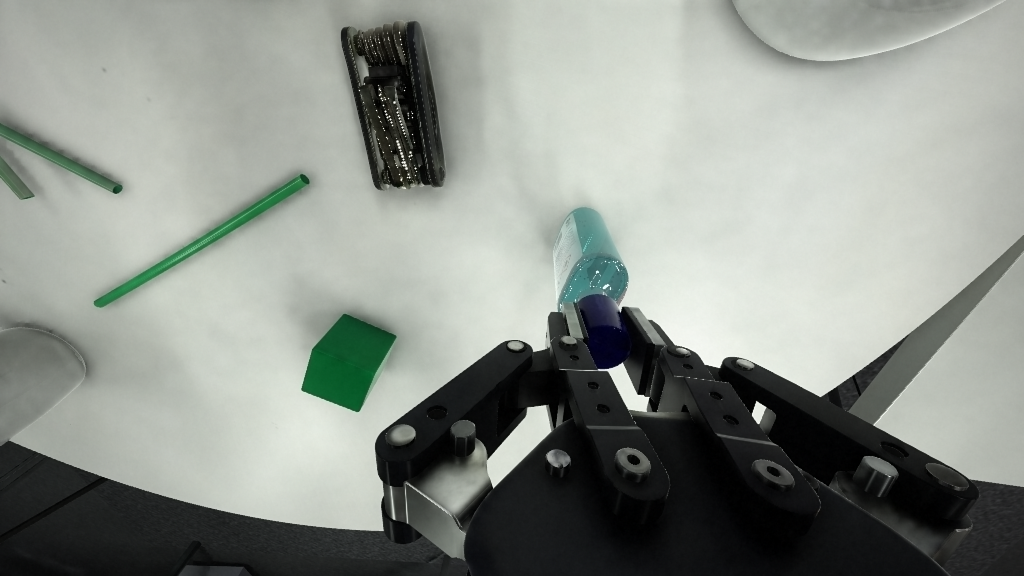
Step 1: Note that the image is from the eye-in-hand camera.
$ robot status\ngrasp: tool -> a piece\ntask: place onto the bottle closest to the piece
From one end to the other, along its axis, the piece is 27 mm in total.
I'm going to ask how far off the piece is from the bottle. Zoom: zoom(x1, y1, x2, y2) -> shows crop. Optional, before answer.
zoom(530, 240, 660, 370)
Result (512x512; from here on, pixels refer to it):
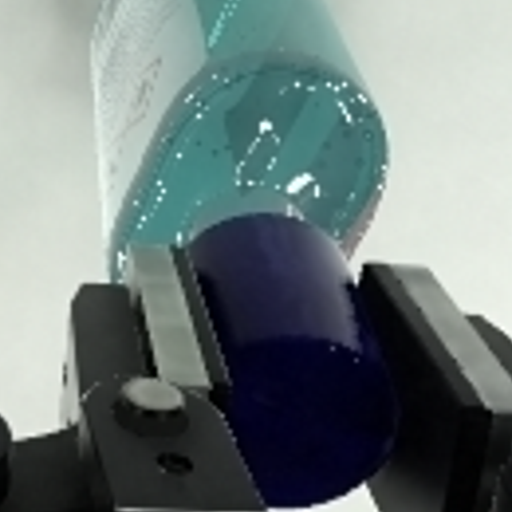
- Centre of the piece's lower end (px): (258, 290)
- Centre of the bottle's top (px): (246, 240)
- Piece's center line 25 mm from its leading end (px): (286, 418)
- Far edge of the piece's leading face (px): (274, 362)
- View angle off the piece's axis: 34°
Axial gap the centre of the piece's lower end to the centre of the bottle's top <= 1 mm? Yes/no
No
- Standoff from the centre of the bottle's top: 15.1 mm
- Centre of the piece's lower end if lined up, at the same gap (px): (261, 303)
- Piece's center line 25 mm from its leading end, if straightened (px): (288, 417)
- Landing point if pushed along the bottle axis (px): (243, 227)
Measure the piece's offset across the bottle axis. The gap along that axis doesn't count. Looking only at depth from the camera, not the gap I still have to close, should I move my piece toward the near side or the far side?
Toward the far side.
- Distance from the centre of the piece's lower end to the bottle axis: 2.0 mm
